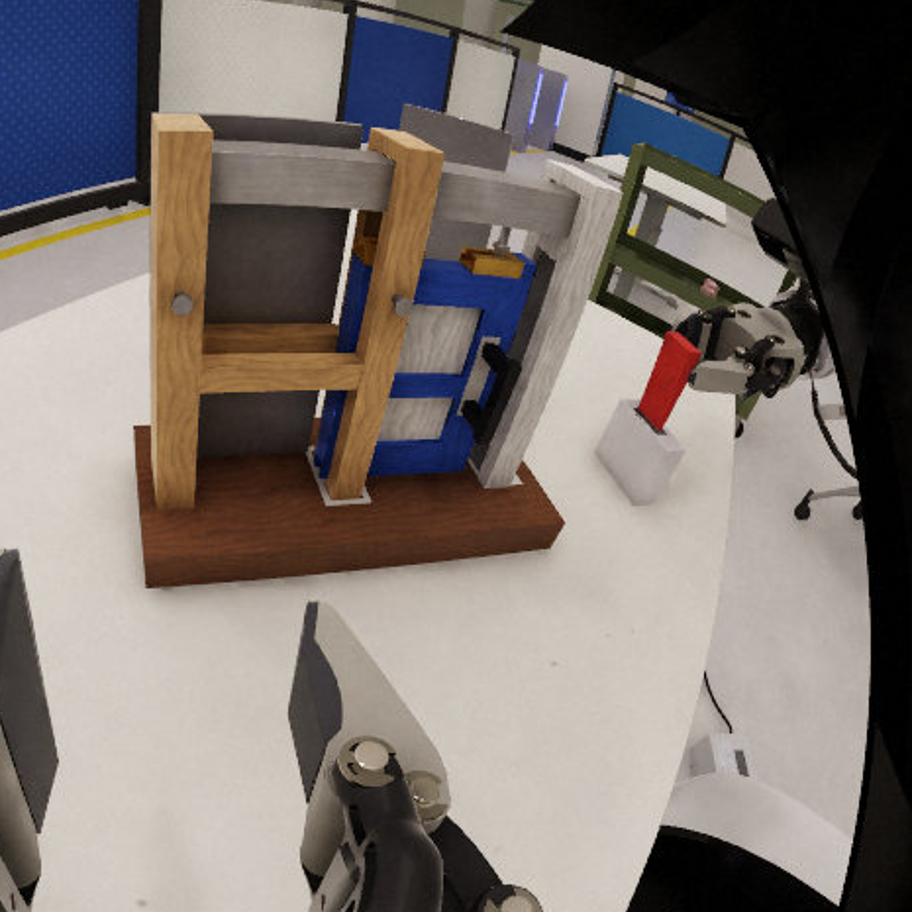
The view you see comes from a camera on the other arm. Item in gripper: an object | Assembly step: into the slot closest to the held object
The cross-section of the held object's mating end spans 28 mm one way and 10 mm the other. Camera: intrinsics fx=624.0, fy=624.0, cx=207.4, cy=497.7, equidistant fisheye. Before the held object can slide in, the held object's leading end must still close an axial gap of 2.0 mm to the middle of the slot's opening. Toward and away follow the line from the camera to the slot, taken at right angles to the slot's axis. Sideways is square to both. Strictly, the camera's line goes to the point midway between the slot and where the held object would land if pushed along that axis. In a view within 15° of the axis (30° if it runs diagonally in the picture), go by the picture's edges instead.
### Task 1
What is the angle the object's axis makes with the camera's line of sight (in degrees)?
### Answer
65
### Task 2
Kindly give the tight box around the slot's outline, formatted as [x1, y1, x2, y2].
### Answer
[632, 408, 668, 435]
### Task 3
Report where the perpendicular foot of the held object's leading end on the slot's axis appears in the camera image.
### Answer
(651, 419)
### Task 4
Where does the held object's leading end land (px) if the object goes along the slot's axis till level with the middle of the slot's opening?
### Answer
(648, 421)
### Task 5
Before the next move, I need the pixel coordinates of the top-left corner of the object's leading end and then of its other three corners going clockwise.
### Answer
(636, 407), (641, 407), (662, 430), (657, 430)
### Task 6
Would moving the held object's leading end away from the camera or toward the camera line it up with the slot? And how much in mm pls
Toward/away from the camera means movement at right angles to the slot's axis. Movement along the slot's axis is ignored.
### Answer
Unclear from this view: probably between 1.0 mm toward and 15.0 mm away. I'd look again from closer, or from another side.
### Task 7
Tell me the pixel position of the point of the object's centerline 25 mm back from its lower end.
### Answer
(662, 391)
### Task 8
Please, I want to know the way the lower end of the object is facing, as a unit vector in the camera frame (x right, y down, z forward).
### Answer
[-0.02, 0.73, 0.69]
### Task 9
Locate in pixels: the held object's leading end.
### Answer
(649, 419)
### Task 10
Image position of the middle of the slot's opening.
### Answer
(650, 421)
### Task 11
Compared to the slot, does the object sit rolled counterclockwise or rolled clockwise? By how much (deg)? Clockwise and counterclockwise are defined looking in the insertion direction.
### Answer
1° clockwise
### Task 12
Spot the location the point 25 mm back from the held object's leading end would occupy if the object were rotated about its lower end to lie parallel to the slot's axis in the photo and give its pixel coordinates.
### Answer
(663, 392)
